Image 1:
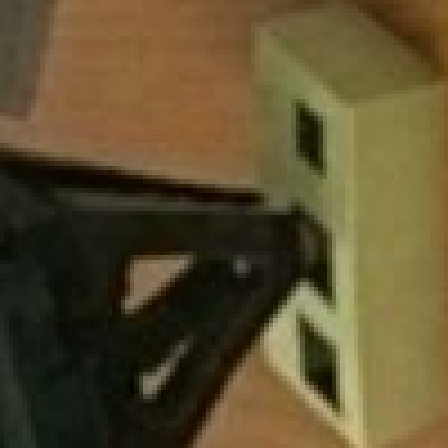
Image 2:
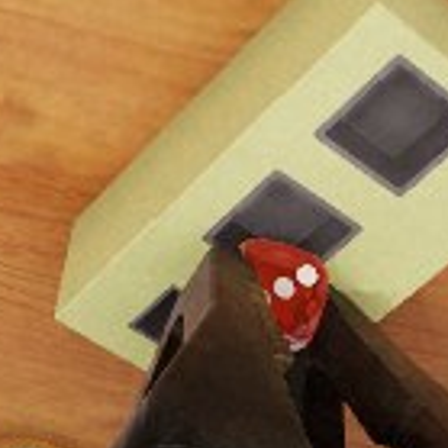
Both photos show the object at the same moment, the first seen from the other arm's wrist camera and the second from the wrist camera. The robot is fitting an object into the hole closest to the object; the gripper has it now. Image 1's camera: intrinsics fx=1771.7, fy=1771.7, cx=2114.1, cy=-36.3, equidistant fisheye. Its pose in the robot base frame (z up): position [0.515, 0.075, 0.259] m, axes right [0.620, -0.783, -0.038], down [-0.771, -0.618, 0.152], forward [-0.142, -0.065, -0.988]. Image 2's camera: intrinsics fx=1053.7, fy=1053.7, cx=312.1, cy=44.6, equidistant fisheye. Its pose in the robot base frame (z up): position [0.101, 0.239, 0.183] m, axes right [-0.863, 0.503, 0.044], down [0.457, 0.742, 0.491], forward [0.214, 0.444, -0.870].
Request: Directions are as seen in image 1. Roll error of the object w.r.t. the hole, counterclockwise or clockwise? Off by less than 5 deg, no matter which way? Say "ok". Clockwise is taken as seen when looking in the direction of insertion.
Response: counterclockwise
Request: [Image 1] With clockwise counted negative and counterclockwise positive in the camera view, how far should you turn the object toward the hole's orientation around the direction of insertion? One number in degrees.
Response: -20.7°
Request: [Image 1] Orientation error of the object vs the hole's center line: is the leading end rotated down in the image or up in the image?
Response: down
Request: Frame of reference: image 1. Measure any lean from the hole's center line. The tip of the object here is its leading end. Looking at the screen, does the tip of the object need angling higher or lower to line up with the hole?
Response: Higher
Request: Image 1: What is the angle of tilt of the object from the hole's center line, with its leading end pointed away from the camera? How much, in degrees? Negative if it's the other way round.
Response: 14.1
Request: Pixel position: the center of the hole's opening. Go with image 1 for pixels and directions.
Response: (312, 254)
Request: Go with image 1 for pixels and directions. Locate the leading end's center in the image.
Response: (295, 259)
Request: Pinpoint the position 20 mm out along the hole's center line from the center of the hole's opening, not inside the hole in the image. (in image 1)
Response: (252, 276)
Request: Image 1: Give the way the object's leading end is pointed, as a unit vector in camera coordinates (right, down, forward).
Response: [-0.04, 0.45, 0.89]
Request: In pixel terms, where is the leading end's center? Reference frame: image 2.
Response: (282, 255)
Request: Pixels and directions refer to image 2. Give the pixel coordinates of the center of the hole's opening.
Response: (282, 234)
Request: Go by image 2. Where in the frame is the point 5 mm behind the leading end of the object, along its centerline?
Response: (275, 280)
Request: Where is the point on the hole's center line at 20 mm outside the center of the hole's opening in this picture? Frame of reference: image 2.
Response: (284, 308)
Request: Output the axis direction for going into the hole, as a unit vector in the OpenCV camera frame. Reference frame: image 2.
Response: [-0.04, -0.49, 0.87]
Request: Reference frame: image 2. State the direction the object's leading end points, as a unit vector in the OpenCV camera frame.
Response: [0.24, -0.85, 0.46]
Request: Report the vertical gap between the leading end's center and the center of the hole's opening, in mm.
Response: 5.7
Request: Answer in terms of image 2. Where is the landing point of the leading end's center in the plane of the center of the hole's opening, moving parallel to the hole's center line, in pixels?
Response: (282, 235)
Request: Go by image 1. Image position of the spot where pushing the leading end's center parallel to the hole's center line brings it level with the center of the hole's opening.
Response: (312, 253)
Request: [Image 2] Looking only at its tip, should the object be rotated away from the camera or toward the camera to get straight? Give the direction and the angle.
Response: Away from the camera, 32.3°
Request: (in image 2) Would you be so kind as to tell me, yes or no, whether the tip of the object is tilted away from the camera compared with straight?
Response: No
